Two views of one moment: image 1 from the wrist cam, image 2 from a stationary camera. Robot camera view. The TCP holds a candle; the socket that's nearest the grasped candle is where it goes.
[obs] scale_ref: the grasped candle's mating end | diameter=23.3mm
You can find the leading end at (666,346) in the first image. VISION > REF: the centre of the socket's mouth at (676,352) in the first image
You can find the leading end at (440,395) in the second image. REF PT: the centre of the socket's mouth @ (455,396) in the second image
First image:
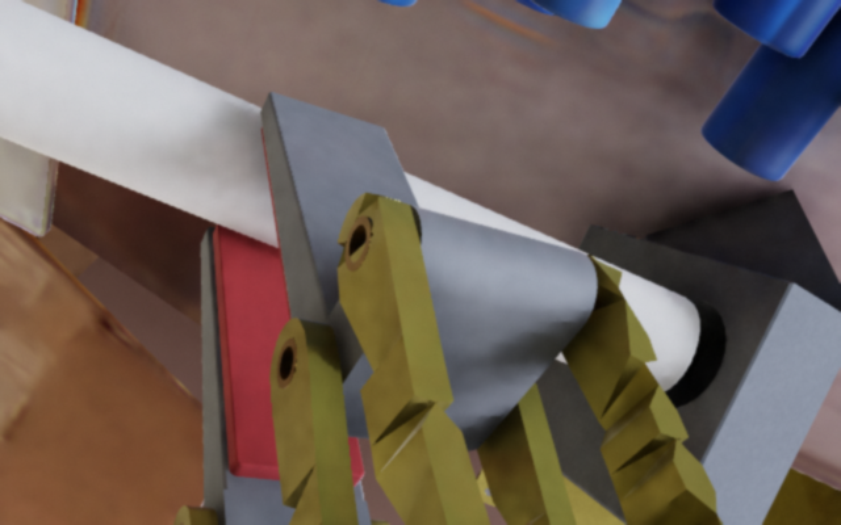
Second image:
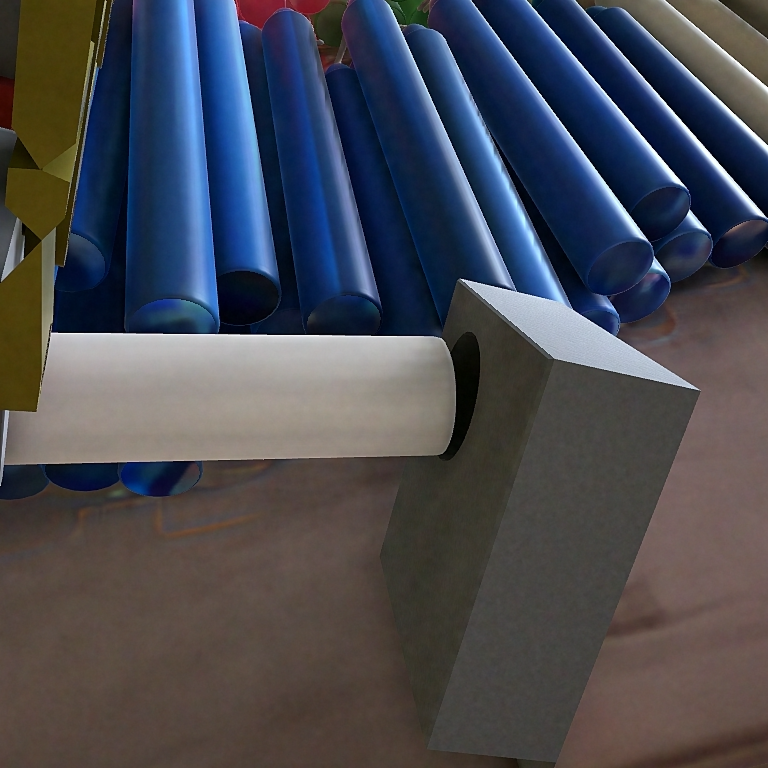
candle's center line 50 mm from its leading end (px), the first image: (470,263)
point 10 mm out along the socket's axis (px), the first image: (645,336)
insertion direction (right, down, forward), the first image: [0.80, 0.39, 0.45]
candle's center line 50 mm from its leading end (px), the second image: (179,397)
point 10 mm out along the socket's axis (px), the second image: (407,386)
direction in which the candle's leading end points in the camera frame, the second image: [0.98, 0.00, 0.20]
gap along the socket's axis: 2.9 mm
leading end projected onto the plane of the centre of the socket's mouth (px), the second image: (454,398)
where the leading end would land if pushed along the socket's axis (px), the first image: (675,351)
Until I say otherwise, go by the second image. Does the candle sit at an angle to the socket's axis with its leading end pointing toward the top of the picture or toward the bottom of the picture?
up
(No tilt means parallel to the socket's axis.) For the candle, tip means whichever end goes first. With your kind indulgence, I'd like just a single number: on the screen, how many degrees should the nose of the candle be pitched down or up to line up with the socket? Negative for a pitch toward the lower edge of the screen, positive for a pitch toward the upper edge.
-11°
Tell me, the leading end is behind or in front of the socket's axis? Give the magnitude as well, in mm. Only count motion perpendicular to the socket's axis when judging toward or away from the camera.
behind, 0.3 mm
